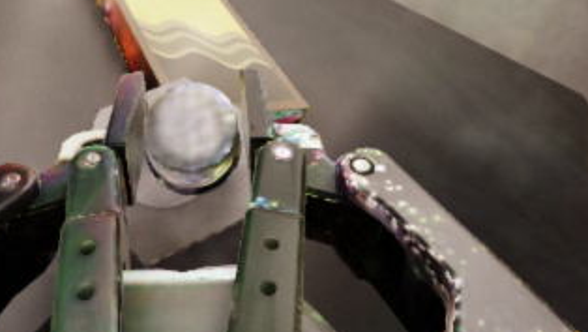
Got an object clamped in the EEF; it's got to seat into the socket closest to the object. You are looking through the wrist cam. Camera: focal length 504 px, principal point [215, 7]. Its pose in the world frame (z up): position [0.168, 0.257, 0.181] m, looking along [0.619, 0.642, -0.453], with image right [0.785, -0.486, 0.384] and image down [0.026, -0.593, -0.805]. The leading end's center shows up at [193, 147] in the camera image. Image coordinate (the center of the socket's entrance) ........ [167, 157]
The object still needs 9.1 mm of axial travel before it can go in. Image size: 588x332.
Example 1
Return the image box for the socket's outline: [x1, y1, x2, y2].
[118, 114, 217, 207]
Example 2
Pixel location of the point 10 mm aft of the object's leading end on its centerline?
[191, 135]
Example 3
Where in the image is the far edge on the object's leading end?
[182, 104]
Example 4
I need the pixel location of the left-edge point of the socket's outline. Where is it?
[118, 171]
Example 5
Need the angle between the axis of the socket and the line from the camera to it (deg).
30
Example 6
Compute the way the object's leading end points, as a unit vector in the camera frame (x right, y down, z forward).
[0.03, 0.61, 0.79]
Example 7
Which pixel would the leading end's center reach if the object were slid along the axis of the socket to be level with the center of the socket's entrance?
[195, 160]
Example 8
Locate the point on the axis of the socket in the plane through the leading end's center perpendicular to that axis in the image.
[164, 144]
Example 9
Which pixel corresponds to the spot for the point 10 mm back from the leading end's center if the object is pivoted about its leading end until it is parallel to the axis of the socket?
[190, 131]
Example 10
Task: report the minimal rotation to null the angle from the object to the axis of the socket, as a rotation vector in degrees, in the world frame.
[-7, 2, -4]
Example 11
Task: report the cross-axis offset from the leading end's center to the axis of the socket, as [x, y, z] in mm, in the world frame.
[-6.9, 6.0, -4.1]
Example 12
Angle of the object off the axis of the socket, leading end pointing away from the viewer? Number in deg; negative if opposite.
8
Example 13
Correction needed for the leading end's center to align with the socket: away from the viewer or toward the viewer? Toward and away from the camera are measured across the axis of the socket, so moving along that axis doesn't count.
Away
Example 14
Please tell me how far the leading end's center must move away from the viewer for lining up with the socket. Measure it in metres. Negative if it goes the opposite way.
0.0038
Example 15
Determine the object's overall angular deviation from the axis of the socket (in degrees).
8
